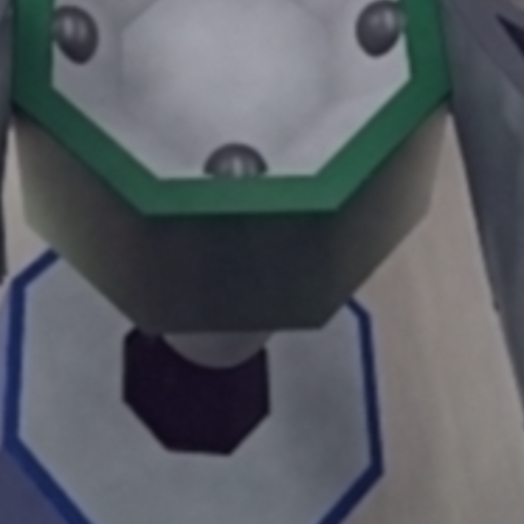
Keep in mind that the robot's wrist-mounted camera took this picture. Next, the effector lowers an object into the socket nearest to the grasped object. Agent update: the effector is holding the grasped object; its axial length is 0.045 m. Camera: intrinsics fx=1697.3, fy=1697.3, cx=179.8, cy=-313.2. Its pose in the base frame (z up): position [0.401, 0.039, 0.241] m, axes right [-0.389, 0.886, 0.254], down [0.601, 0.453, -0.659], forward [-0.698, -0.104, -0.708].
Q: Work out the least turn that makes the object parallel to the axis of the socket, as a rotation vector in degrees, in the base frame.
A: [-15, -3, 0]
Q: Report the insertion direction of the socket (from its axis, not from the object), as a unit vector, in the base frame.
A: [0.00, 0.00, -1.00]
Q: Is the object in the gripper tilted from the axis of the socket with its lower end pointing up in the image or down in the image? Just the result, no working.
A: down
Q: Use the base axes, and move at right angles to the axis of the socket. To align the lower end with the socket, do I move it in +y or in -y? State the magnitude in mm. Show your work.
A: Move right ≈ 1.5 mm, along [-0.40, 0.92, 0.00]
Move down in the image ≈ 0.6 mm, along [0.92, 0.40, 0.00]
y: 1.5 × 0.92 + 0.6 × 0.4 = 1.6 mm
Answer: +y, 1.6 mm
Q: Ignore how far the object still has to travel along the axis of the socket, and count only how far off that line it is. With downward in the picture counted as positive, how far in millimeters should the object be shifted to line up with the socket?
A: +0.6 mm
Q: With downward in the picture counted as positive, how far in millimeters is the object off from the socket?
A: -0.6 mm
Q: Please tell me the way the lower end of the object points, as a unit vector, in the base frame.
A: [-0.05, 0.25, -0.97]
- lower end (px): (216, 314)
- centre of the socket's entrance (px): (196, 375)
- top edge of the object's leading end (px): (215, 259)
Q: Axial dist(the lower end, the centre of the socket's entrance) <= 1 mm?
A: no
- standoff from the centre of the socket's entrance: 12.3 mm
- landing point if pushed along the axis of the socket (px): (181, 366)
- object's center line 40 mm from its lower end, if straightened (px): (366, 93)
